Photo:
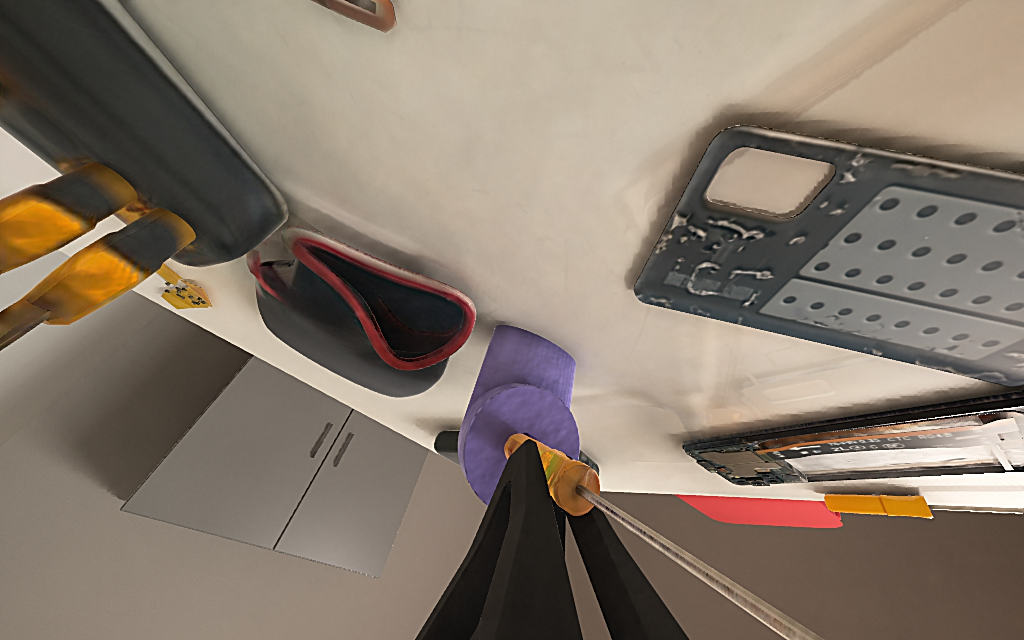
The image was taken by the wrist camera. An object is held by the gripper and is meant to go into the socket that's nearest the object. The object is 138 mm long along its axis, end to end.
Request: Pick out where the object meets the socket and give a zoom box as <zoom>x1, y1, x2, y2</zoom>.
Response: <zoom>470, 380, 580, 490</zoom>
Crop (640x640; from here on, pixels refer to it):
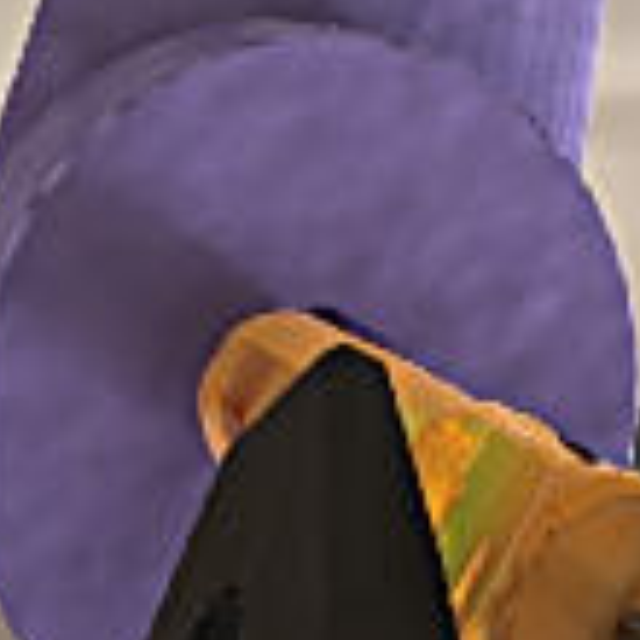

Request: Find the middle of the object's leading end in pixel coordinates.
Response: [269, 391]

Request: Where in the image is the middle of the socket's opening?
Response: [322, 400]

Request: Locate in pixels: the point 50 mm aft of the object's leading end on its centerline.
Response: [600, 614]

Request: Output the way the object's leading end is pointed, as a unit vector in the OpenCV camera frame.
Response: [-0.32, 0.13, 0.94]

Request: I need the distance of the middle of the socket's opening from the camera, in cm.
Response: 15.8 cm

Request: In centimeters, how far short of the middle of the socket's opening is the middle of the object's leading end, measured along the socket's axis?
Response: 0.1 cm

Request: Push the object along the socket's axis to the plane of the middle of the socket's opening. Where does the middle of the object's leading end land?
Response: [266, 389]

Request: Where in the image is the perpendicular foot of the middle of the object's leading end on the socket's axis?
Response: [326, 402]

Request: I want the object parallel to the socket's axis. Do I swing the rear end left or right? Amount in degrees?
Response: 0°

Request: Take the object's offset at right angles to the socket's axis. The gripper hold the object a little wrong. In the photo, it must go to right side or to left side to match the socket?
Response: Right side

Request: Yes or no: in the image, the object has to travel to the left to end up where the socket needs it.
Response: No

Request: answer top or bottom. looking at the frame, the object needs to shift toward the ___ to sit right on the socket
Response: bottom

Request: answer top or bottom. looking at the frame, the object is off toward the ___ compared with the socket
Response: top
